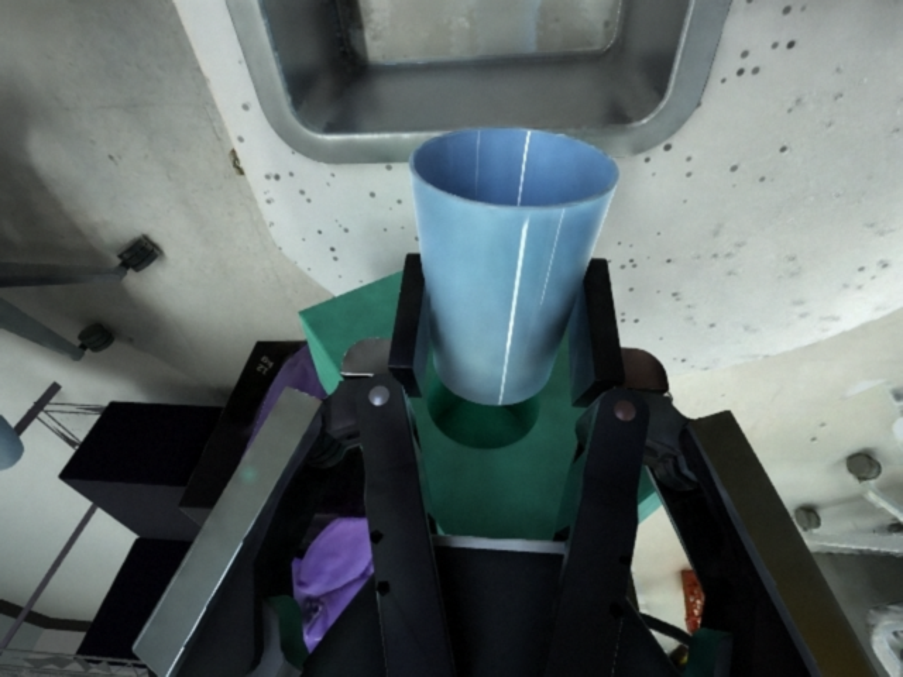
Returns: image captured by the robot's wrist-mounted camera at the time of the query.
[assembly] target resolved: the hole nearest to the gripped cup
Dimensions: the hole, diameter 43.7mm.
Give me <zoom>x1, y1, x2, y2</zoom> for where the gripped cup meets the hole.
<zoom>300, 60, 800, 560</zoom>
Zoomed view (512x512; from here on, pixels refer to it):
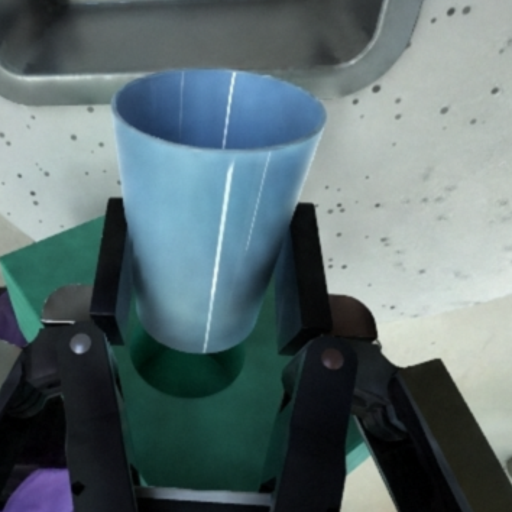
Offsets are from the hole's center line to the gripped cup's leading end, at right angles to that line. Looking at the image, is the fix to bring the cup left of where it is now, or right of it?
The fix is to bring it left.
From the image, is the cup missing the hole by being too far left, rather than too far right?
No
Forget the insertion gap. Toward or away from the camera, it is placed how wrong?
Too much toward the camera
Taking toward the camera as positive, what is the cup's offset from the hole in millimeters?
7.4 mm
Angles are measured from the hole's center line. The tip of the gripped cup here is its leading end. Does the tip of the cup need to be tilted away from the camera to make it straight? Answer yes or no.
yes
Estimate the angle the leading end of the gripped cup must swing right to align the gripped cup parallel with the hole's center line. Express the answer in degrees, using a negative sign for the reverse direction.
-1
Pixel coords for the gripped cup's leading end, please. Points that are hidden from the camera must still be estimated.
[196, 309]
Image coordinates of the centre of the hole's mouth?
[187, 346]
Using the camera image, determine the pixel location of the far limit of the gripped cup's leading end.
[200, 271]
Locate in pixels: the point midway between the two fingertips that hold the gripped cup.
[205, 215]
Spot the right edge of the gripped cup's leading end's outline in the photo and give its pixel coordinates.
[256, 315]
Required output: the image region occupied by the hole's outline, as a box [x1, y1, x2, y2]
[129, 303, 245, 398]
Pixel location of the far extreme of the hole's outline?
[192, 303]
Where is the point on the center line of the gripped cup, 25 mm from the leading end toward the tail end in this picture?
[202, 246]
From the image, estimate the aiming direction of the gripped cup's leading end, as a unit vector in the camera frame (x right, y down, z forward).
[-0.01, 0.75, 0.67]
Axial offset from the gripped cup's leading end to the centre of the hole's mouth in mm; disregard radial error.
31.0 mm
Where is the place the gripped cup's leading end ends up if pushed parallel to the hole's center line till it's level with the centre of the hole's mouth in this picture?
[189, 363]
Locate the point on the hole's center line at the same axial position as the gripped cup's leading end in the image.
[193, 291]
